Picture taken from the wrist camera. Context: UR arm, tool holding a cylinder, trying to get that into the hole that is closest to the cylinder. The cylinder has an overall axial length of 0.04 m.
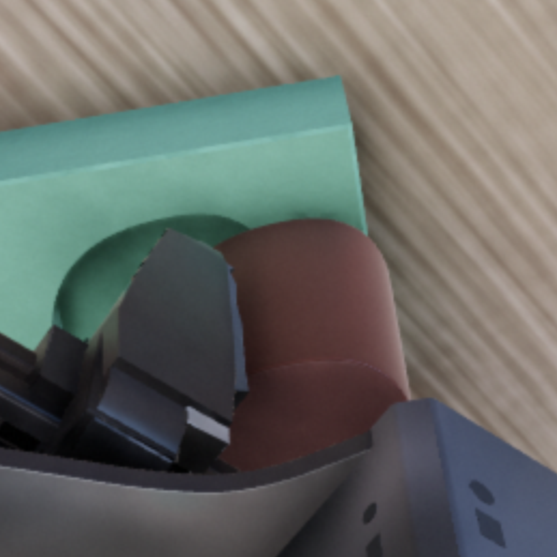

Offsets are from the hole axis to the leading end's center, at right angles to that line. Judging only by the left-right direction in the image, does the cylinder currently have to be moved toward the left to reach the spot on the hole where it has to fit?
Yes

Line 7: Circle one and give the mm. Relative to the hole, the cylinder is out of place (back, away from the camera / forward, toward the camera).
Forward, toward the camera, 0.9 mm

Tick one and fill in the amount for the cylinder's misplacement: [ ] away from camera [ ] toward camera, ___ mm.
Toward camera, 0.9 mm

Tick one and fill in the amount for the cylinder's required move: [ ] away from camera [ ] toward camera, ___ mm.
Away from camera, 0.9 mm
